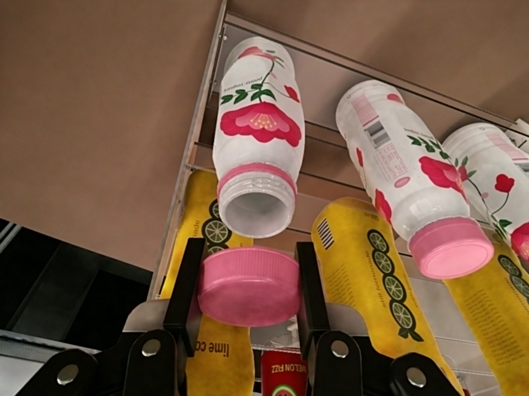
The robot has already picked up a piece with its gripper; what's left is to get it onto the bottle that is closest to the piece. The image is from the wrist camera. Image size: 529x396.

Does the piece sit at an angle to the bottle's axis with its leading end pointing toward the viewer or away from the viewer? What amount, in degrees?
1° toward

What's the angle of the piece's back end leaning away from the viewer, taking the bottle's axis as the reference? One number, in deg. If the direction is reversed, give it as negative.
1

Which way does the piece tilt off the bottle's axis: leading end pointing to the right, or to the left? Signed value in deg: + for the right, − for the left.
0

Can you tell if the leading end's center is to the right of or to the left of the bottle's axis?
left

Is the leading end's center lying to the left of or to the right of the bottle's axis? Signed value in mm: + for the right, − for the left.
-2
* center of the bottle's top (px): (256, 216)
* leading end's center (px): (251, 277)
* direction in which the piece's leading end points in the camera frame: [0.00, -0.70, 0.72]
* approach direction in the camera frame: [-0.01, -0.68, 0.73]
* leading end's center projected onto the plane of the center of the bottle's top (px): (253, 215)
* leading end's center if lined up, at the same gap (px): (255, 278)
